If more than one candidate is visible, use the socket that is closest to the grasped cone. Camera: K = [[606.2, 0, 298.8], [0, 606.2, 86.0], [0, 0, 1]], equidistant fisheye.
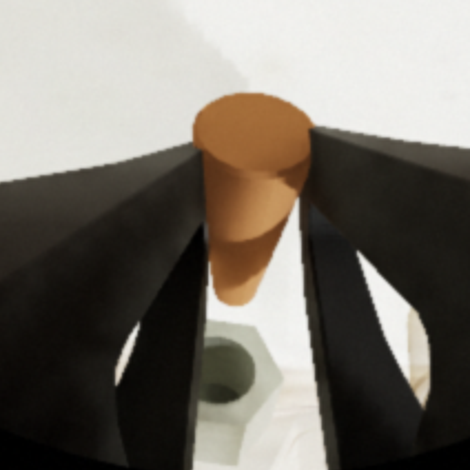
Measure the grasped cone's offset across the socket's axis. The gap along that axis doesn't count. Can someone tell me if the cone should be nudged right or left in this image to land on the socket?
It should be nudged left.

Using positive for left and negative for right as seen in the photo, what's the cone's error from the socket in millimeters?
-1.6 mm

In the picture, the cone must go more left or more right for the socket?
More left

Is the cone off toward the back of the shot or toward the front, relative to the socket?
Toward the back

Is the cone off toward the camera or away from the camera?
away from the camera
